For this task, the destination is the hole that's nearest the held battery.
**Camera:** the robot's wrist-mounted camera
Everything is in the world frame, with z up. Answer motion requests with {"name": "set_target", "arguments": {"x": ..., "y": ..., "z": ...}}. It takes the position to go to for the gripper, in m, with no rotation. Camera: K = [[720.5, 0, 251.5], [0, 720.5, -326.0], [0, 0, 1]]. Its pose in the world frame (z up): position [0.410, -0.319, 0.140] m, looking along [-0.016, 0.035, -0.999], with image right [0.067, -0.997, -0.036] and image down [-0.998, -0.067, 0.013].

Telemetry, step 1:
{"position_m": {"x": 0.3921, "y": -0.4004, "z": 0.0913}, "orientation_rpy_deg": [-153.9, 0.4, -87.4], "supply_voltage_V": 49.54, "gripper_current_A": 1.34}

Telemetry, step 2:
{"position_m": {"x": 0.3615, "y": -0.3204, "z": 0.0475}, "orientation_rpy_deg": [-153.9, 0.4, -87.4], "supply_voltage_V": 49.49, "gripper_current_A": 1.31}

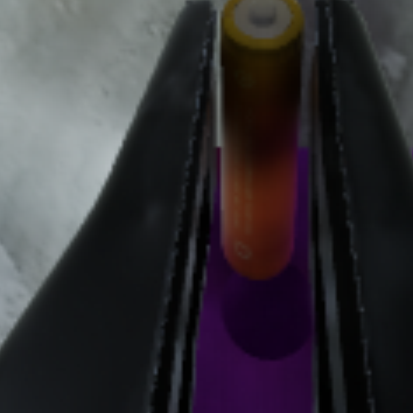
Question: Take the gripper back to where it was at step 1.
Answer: {"name": "set_target", "arguments": {"x": 0.3921, "y": -0.4004, "z": 0.0913}}
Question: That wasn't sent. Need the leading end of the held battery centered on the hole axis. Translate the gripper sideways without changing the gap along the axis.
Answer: {"name": "set_target", "arguments": {"x": 0.3601, "y": -0.3222, "z": 0.0539}}
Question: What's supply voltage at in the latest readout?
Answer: 49.49 V
